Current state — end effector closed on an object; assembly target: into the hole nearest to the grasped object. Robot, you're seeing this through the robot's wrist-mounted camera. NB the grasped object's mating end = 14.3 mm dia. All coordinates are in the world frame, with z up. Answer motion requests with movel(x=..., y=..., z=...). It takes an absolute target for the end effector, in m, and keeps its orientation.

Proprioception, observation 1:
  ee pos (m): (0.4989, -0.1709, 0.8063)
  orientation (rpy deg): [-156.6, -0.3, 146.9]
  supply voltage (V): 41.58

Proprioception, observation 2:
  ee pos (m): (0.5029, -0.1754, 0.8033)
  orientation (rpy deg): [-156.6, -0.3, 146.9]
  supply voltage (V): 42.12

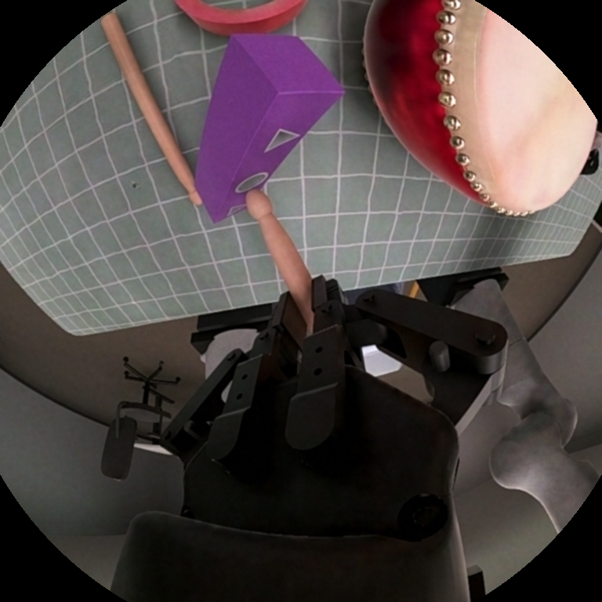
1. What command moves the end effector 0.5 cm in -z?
movel(x=0.5029, y=-0.1754, z=0.7983)
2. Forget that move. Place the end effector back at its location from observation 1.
movel(x=0.4989, y=-0.1709, z=0.8063)
